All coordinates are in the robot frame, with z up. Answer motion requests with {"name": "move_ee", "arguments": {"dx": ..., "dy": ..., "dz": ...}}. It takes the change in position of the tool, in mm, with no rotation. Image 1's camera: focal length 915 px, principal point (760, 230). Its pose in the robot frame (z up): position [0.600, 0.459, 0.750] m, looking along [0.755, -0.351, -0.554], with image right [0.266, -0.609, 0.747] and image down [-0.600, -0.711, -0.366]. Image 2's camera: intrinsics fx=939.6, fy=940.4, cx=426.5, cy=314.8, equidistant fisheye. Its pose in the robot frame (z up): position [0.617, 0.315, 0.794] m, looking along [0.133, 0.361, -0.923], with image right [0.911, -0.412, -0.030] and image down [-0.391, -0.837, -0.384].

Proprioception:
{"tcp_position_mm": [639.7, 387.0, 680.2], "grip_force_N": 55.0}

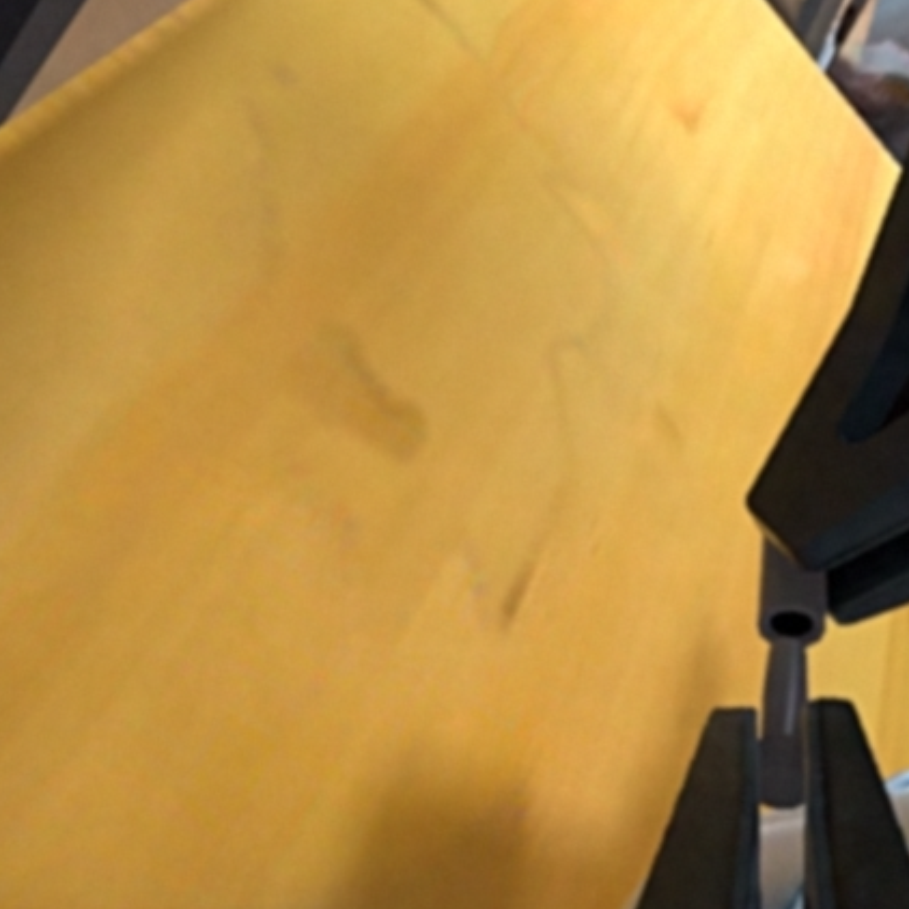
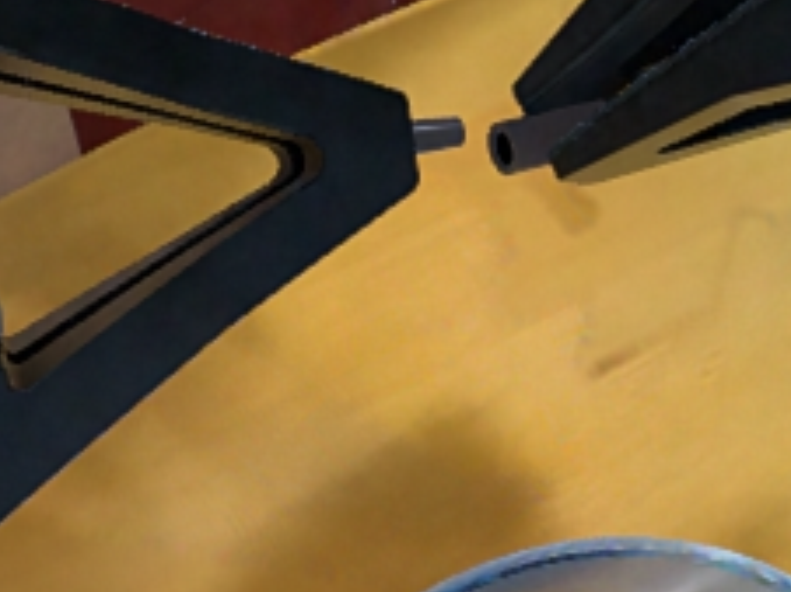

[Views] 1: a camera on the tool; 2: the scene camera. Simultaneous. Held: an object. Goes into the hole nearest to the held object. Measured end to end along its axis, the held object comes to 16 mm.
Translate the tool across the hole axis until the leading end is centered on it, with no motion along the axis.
{"name": "move_ee", "arguments": {"dx": -0.6, "dy": -3.5, "dz": -2.2}}
